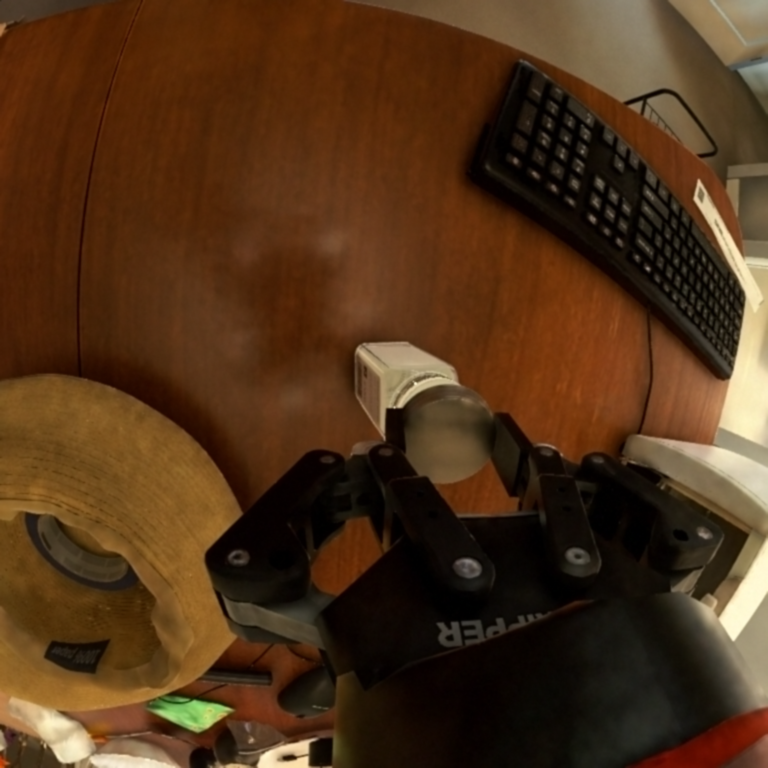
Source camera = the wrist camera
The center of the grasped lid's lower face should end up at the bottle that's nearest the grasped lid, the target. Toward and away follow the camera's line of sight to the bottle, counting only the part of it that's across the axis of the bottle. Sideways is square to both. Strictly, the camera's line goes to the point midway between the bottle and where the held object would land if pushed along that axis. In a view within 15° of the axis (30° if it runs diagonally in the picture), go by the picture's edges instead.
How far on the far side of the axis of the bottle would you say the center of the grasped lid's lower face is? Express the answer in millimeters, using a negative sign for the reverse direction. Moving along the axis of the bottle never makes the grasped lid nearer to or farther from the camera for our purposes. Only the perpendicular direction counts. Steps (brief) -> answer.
Leading end at (444,430), bottle at (437,420)
Gap along the axis ≈ 11.7 mm
Pushed straight on, it lands at (434,421)
Its miss has a component of 1.6 px nearer to the camera
Scale that way ≈ 1.81 px/mm
Offset = 1.6 / 1.81 = 0.9 mm
Final answer: -0.9
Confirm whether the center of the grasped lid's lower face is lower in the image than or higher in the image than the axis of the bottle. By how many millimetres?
Lower, 1.5 mm
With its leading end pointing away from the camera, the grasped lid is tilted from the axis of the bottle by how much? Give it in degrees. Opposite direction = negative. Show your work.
Leading end at (444,430)
10 mm back along its center line: (447,441)
If it were straight, that would be at (453,438)
The difference has a component of 1.9 px nearer to the camera
At about 1.94 px/mm, that's 1.9 / 1.94 = 1.0 mm
Its back end leans asin(1.0 / 10) = 6° that way, so its leading end points further from the camera
Final answer: 6
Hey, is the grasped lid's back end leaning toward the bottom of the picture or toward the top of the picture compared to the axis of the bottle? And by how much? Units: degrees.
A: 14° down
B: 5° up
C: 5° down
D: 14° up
A
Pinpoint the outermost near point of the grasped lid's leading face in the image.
(410,397)
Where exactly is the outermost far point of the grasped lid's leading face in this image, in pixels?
(474,459)
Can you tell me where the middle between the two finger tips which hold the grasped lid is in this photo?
(444,429)
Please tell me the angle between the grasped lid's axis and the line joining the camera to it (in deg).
29°
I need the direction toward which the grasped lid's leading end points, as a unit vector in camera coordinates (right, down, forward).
[-0.01, -0.36, 0.93]
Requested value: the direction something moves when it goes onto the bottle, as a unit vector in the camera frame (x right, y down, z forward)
[-0.25, -0.26, 0.93]
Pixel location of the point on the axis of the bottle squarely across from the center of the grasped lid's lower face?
(447,428)
